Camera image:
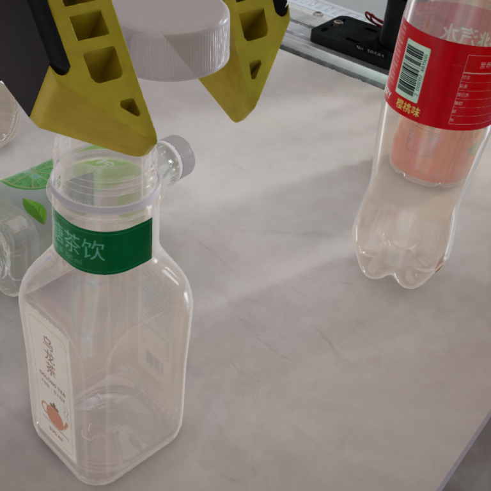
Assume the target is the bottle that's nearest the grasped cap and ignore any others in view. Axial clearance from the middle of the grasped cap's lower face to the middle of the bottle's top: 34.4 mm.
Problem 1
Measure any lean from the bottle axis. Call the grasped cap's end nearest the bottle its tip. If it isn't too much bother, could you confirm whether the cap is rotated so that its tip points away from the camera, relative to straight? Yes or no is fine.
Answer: Yes
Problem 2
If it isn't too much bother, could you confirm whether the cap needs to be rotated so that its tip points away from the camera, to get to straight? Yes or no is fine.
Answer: No
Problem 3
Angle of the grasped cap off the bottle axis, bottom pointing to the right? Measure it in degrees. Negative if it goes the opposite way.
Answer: 3
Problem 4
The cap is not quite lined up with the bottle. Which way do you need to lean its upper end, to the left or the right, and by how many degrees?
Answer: To the right, 3°
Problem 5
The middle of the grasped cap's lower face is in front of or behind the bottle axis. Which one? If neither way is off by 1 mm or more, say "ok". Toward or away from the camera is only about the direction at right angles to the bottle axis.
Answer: ok
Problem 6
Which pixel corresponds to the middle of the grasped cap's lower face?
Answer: (168, 53)
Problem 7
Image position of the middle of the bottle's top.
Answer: (105, 142)
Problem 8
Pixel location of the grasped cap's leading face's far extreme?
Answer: (167, 28)
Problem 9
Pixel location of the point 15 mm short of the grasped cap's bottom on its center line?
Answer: (167, 9)
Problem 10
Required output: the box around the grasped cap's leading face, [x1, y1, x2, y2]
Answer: [107, 28, 229, 82]
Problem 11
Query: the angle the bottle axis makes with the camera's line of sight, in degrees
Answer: 60 deg
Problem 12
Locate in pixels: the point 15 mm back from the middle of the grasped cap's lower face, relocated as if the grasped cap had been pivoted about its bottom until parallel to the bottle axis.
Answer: (170, 9)
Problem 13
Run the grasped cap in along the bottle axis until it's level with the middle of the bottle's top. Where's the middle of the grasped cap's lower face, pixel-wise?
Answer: (164, 144)
